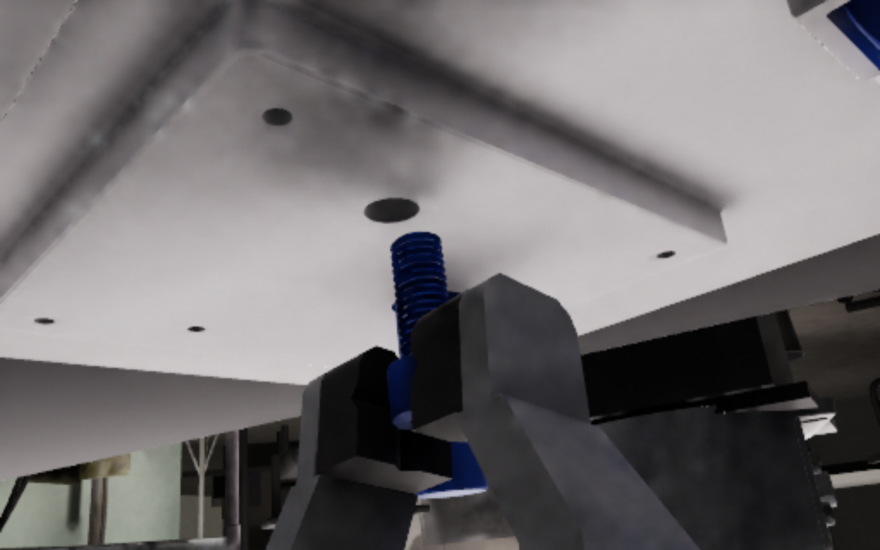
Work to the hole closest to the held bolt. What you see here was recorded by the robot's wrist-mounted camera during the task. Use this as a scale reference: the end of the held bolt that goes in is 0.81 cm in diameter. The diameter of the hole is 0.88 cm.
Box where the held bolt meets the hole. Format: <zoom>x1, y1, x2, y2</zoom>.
<zoom>280, 130, 520, 370</zoom>
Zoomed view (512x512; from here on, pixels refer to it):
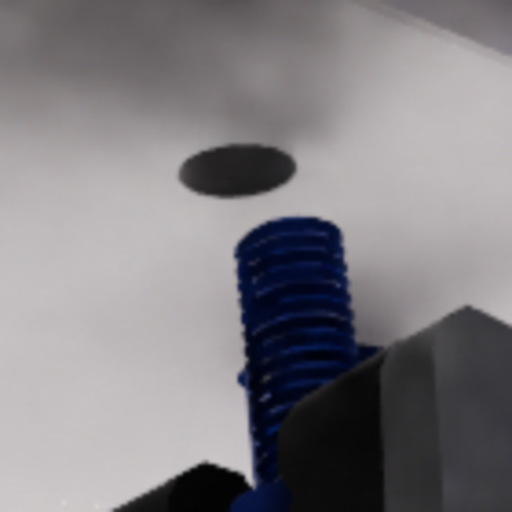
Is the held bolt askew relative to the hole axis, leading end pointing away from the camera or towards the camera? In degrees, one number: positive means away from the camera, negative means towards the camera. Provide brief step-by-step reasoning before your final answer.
Leading end at (288, 241)
10 mm back along its center line: (302, 364)
If it were straight, that would be at (300, 369)
The difference has a component of 4.2 px towards the camera
At about 4.57 px/mm, that's 4.2 / 4.57 = 0.9 mm
Its rear end leans asin(0.9 / 10) = 5° that way, so its leading end points away from the camera
Final answer: 5
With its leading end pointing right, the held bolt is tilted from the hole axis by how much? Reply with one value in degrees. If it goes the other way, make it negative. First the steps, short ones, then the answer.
Leading end at (288, 241)
10 mm back along its center line: (302, 364)
If it were straight, that would be at (300, 369)
The difference has a component of 2.7 px right
At about 14.03 px/mm, that's 2.7 / 14.03 = 0.2 mm
Its rear end leans asin(0.2 / 10) = 1° that way, so its leading end points left
Final answer: -1
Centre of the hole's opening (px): (237, 173)
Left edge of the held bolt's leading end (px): (233, 246)
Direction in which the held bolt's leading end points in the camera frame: [-0.12, -0.89, 0.44]
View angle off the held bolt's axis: 61 degrees
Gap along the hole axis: 6.7 mm
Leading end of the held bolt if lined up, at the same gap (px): (244, 254)
